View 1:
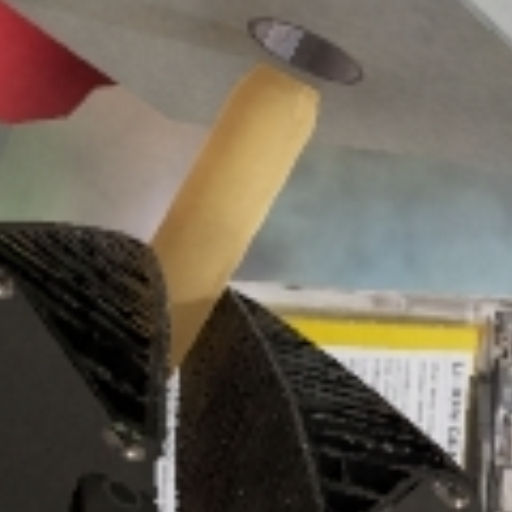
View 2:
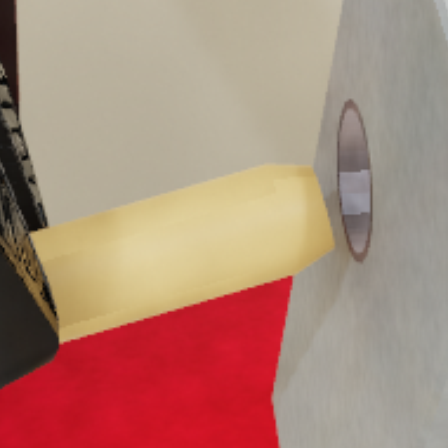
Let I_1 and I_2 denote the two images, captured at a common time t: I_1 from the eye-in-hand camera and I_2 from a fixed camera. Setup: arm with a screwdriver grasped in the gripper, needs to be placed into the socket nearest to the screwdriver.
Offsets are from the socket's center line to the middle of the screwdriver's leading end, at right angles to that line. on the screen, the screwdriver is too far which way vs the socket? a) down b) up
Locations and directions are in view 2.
a
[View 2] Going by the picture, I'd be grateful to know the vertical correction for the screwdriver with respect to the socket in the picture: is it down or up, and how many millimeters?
Up, 2.8 mm
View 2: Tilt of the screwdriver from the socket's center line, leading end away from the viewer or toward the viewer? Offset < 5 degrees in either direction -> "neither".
Toward
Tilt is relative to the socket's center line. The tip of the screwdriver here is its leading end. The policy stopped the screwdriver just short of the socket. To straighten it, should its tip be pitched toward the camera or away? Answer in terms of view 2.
Its tip should be pitched away from the camera.
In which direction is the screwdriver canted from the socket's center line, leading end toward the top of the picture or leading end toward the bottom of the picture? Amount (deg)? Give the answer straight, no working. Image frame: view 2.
12 degrees up
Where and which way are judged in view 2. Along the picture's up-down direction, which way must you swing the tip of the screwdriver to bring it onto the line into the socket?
Downward
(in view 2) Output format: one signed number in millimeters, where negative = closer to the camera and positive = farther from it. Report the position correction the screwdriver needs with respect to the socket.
-1.1
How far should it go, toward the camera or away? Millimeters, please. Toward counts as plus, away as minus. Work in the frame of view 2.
+1.1 mm
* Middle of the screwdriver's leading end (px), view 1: (290, 78)
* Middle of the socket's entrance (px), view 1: (305, 51)
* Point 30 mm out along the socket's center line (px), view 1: (217, 234)
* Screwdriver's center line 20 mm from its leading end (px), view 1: (225, 196)
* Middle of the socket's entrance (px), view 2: (353, 180)
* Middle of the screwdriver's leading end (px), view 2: (322, 206)
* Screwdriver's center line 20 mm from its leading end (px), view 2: (155, 255)
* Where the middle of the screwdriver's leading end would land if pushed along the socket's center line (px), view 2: (353, 204)
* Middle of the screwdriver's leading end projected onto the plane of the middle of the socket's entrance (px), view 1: (300, 56)
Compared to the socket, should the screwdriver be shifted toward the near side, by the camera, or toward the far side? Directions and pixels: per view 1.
Toward the near side, 3.0 mm.
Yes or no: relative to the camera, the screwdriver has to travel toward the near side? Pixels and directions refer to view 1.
Yes
